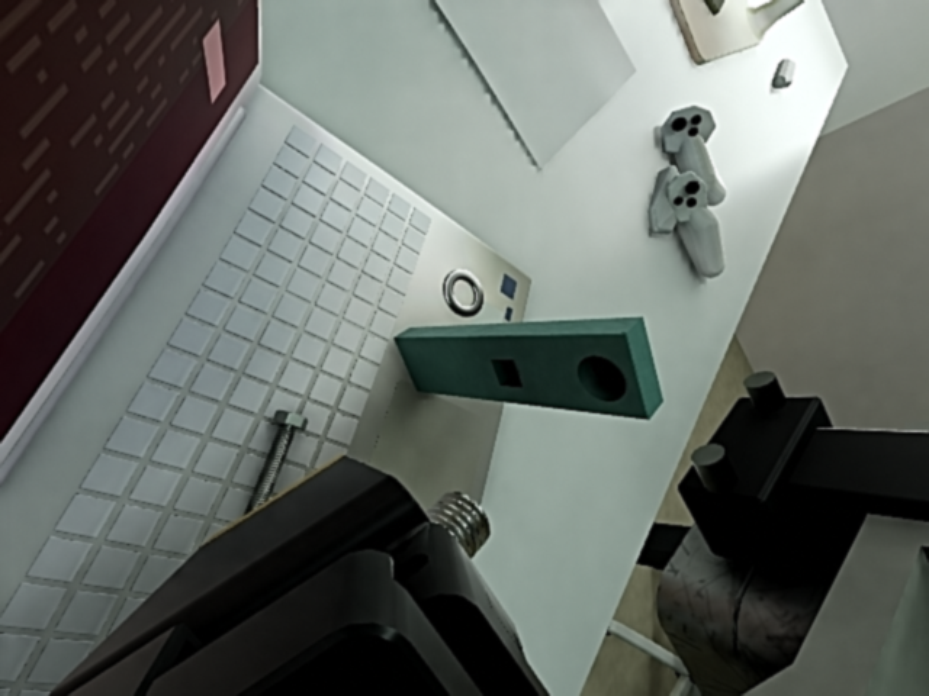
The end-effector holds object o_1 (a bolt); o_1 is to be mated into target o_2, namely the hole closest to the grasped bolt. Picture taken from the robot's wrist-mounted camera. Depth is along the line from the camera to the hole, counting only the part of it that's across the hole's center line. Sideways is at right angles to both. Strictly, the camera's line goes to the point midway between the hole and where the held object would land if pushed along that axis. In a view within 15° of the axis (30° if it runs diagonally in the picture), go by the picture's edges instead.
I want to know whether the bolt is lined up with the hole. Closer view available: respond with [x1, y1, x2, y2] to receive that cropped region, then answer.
[370, 290, 670, 590]
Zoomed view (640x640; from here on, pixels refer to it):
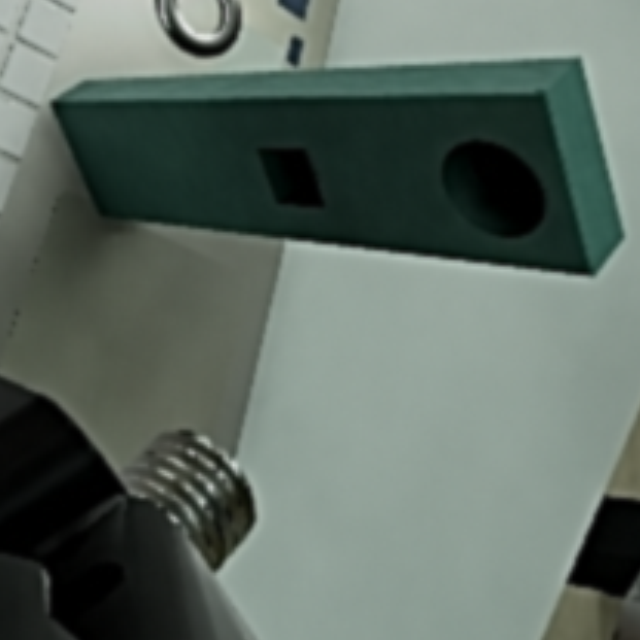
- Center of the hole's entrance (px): (491, 189)
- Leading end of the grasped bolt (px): (209, 478)
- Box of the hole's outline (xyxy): [441, 140, 545, 237]
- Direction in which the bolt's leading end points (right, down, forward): [0.61, -0.41, 0.68]
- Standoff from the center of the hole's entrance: 86.0 mm
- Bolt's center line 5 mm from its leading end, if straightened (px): (187, 501)
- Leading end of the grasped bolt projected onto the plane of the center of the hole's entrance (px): (490, 187)

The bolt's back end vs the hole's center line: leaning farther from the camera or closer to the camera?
Closer

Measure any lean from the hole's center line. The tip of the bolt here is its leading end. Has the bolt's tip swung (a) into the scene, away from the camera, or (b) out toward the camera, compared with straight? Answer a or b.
a
